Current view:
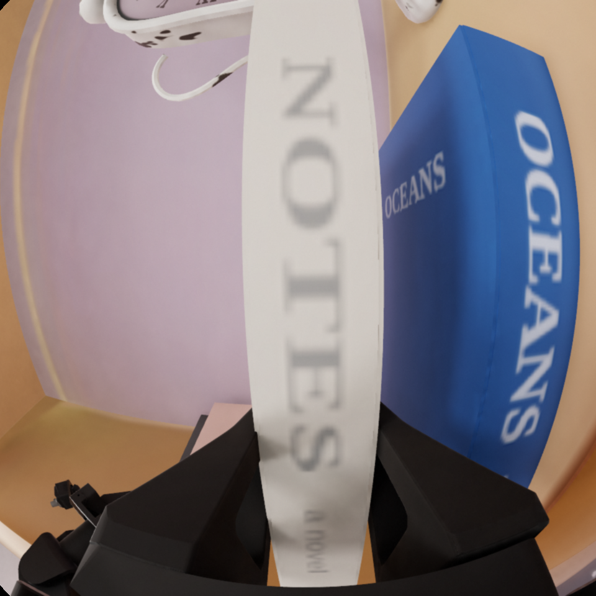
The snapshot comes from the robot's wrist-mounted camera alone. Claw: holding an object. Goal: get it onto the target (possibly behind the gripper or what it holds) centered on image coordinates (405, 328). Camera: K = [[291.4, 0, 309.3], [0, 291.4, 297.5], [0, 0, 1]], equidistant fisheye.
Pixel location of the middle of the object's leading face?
(344, 323)
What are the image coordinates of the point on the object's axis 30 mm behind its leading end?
(285, 325)
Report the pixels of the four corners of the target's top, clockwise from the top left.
(459, 23), (412, 588), (366, 436), (373, 158)
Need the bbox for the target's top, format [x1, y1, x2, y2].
[366, 23, 459, 588]
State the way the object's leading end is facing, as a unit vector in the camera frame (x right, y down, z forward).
[1.00, -0.02, -0.01]
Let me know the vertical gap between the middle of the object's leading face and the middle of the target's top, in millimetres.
35.0 mm
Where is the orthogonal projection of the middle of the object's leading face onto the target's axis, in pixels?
(343, 329)
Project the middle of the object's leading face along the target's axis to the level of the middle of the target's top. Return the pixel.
(409, 323)
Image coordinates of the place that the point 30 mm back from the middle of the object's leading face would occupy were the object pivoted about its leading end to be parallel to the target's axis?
(285, 324)
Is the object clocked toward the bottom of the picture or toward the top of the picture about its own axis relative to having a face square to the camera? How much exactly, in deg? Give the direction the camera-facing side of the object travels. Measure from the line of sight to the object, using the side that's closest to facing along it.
Down, 12 degrees
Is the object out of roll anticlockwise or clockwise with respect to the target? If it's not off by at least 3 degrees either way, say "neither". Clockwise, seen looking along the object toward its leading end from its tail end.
neither
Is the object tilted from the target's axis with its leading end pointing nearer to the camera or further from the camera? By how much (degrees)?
Nearer, 1 degree
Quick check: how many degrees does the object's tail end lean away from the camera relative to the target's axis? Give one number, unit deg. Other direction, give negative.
+1
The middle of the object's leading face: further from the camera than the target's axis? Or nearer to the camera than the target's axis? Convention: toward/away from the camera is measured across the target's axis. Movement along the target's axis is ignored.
Nearer
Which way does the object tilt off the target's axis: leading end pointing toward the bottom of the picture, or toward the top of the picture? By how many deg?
Up, 1 degree
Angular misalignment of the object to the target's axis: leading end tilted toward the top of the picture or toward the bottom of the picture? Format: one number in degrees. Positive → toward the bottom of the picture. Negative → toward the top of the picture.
-1
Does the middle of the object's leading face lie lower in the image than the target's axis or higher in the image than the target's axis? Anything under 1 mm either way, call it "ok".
Higher
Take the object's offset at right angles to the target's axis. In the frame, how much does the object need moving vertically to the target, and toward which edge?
3.0 mm, toward the bottom edge
